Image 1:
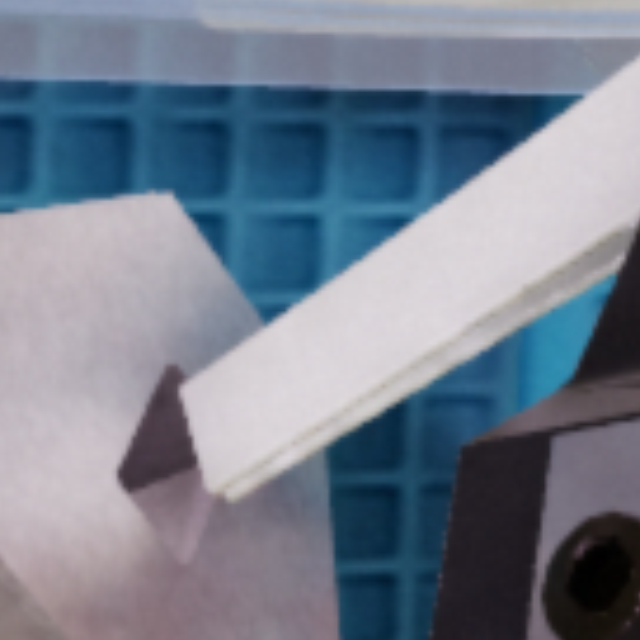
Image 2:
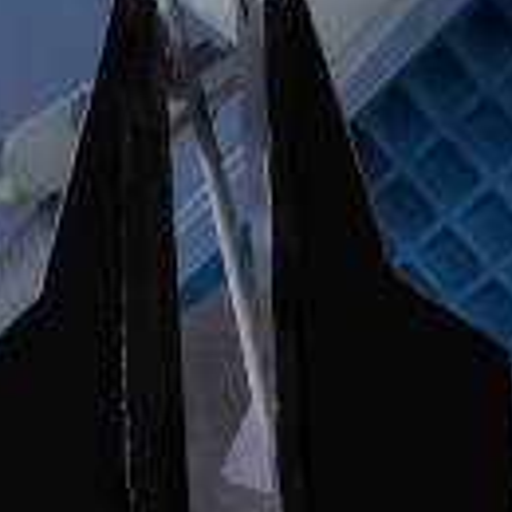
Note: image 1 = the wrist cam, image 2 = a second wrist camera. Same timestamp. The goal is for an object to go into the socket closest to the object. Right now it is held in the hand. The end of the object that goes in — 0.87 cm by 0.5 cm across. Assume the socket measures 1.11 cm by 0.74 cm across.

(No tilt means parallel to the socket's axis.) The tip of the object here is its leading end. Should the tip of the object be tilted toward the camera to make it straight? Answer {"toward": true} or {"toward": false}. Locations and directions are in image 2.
{"toward": false}
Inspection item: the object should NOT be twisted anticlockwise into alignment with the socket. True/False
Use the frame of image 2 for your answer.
True
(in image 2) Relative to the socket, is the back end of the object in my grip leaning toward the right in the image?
No
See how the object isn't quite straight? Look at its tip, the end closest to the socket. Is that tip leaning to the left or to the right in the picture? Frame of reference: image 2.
Right
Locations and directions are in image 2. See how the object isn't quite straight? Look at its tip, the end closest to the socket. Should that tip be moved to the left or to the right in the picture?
Left
